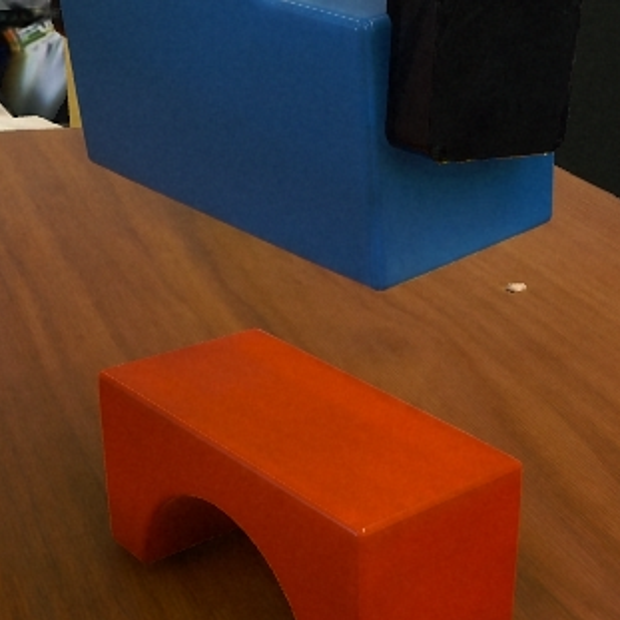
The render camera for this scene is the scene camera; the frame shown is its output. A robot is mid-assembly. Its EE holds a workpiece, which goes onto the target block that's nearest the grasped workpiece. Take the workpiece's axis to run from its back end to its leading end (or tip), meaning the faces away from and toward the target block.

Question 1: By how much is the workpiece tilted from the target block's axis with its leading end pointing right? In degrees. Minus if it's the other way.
+5
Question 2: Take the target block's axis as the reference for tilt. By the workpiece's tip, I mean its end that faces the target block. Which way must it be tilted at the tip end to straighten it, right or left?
left
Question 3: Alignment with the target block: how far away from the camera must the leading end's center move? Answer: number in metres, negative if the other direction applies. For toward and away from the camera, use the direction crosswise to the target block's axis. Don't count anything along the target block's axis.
+0.004
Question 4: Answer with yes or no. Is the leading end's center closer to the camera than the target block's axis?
Yes
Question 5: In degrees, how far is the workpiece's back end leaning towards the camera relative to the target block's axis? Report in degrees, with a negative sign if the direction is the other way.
+5
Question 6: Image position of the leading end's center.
(308, 191)
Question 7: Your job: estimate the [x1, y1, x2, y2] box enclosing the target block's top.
[92, 325, 528, 533]
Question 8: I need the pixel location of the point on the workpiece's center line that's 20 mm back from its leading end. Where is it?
(292, 31)
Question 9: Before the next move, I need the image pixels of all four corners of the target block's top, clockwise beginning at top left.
(92, 370), (257, 325), (528, 459), (362, 533)
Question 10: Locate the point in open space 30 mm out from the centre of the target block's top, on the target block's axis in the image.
(301, 206)
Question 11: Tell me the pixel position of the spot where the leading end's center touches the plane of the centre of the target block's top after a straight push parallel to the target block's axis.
(307, 425)
